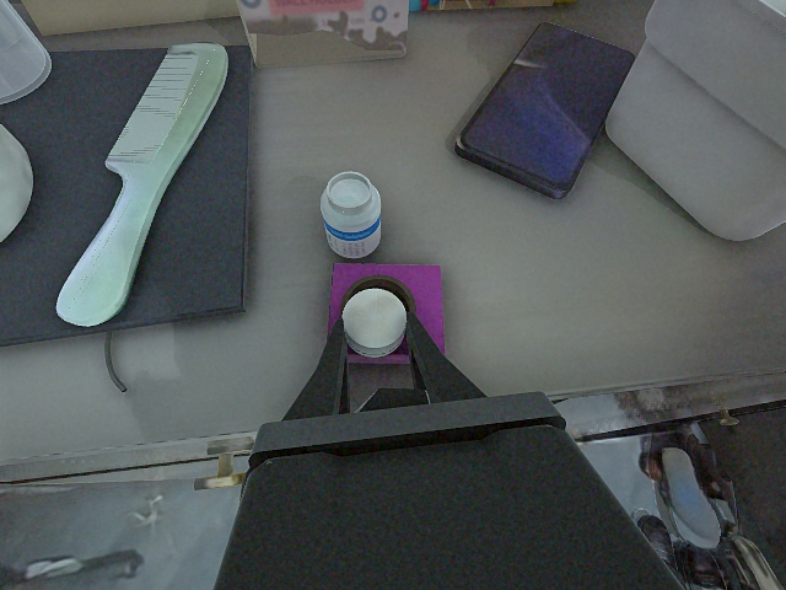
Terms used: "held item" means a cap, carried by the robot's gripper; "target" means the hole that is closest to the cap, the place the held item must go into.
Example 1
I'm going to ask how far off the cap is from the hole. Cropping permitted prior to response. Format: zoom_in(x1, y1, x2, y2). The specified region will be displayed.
zoom_in(260, 250, 450, 440)
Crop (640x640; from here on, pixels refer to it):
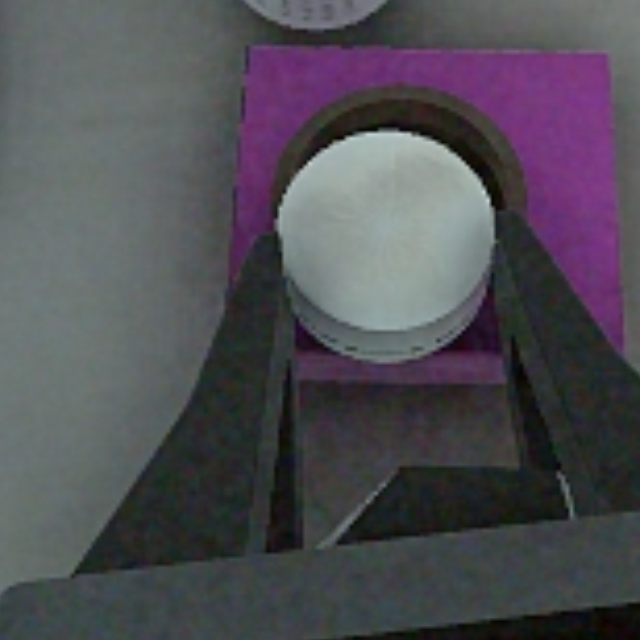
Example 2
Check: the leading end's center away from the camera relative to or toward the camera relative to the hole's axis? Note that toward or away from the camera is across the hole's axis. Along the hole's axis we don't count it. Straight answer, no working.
toward
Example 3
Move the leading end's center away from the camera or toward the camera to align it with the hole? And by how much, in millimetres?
away, 11 mm
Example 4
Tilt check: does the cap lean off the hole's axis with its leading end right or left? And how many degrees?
left, 1 deg
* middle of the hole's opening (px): (399, 196)
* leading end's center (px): (385, 260)
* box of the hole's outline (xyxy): [288, 99, 509, 301]
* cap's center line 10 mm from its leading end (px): (386, 232)
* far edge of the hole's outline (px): (397, 99)
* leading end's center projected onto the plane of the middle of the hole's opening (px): (386, 273)
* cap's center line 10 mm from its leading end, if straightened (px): (384, 232)
